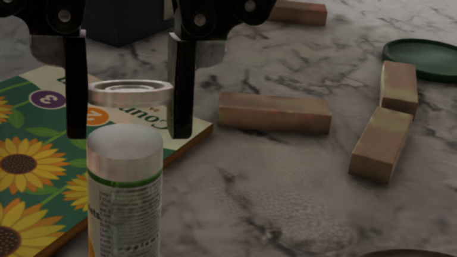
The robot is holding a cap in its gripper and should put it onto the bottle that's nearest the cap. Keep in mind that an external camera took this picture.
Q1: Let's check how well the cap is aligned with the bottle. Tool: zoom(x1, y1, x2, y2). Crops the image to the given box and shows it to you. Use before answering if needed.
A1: zoom(40, 40, 210, 210)
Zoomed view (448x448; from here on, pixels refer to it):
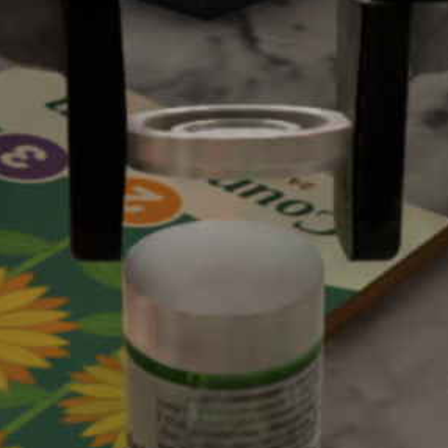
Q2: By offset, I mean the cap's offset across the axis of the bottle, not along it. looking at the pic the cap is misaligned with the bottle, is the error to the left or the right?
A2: to the right
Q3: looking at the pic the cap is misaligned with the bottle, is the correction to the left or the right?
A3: to the left
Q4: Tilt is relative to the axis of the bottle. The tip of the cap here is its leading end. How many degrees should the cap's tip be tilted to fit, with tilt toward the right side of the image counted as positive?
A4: -2°
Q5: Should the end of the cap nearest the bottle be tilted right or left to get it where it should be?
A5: left
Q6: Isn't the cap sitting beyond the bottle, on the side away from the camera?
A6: Yes
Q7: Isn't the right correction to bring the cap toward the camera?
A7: Yes
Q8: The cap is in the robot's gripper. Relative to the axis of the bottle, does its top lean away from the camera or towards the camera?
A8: away
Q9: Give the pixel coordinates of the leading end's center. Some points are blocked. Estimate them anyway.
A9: (237, 161)
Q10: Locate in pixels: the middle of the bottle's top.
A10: (224, 264)
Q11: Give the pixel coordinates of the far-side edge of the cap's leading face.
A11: (238, 143)
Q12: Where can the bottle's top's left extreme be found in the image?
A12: (121, 263)
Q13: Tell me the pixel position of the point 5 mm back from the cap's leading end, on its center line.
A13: (236, 126)
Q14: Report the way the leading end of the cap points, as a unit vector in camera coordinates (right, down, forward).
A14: [-0.01, 0.98, 0.21]
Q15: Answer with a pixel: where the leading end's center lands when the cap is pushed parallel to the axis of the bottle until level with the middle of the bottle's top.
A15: (235, 256)
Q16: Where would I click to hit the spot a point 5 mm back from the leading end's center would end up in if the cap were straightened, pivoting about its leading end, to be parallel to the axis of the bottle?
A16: (238, 129)
